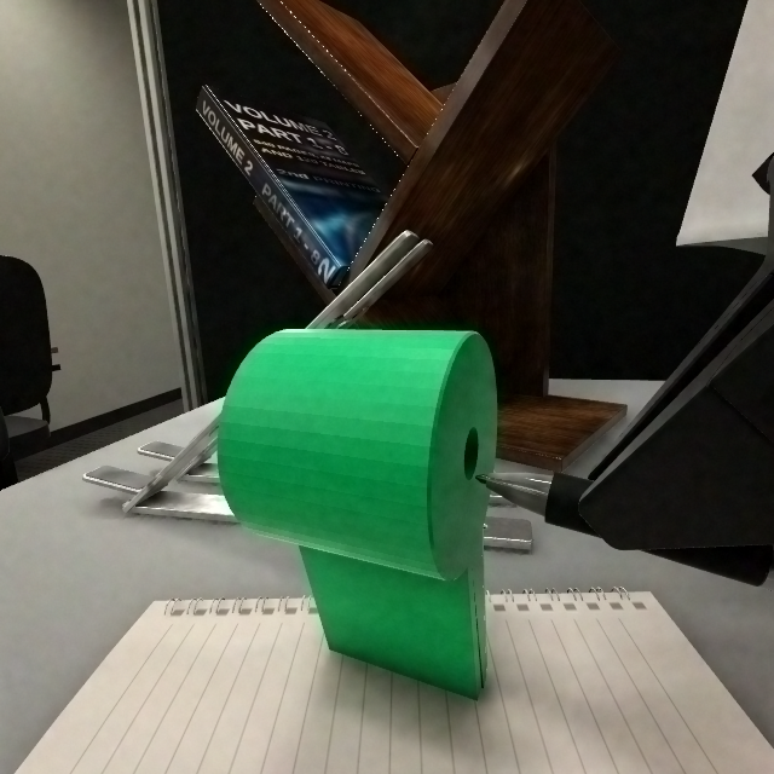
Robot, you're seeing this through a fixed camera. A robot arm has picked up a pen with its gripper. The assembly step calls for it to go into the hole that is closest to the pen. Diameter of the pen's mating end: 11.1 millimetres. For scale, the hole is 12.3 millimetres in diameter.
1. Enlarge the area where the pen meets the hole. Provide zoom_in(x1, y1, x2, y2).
zoom_in(420, 360, 610, 550)
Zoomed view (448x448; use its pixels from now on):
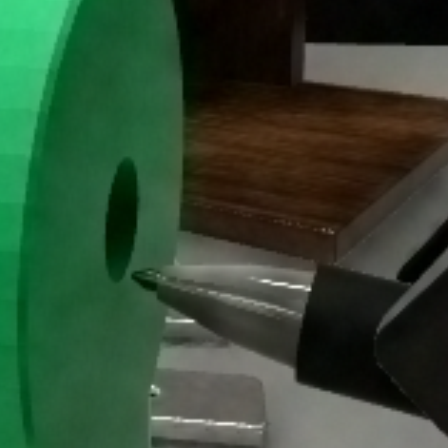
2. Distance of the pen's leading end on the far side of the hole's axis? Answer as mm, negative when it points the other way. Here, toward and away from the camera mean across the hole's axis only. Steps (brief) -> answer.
Leading end at [132, 275], hole at [122, 219]
Gap along the axis ≈ 1.1 mm
Pushed straight in, it lands at [121, 273]
Its miss has a component of 4.4 px further from the camera
Scale that way ≈ 2.51 px/mm
Offset = 4.4 / 2.51 = 1.8 mm
Answer: 1.8
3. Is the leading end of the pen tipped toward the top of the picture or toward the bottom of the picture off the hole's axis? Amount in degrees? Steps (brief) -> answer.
Leading end at [132, 275]
10 mm back along its center line: [234, 302]
If it were straight, that would be at [237, 290]
The difference has a component of 12.3 px toward the bottom of the picture
At about 10.86 px/mm, that's 12.3 / 10.86 = 1.1 mm
Its back end leans asin(1.1 / 10) = 6° that way, so its leading end points toward the top of the picture
Answer: 6° up
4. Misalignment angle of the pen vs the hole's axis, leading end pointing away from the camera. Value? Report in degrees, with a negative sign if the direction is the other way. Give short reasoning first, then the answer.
Leading end at [132, 275]
10 mm back along its center line: [234, 302]
If it were straight, that would be at [237, 290]
The difference has a component of 0.6 px nearer to the camera
At about 1.62 px/mm, that's 0.6 / 1.62 = 0.4 mm
Its back end leans asin(0.4 / 10) = 2° that way, so its leading end points further from the camera
Answer: 2
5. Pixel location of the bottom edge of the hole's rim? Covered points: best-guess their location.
[115, 283]
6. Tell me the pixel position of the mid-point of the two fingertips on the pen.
[429, 369]
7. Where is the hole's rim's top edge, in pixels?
[129, 157]
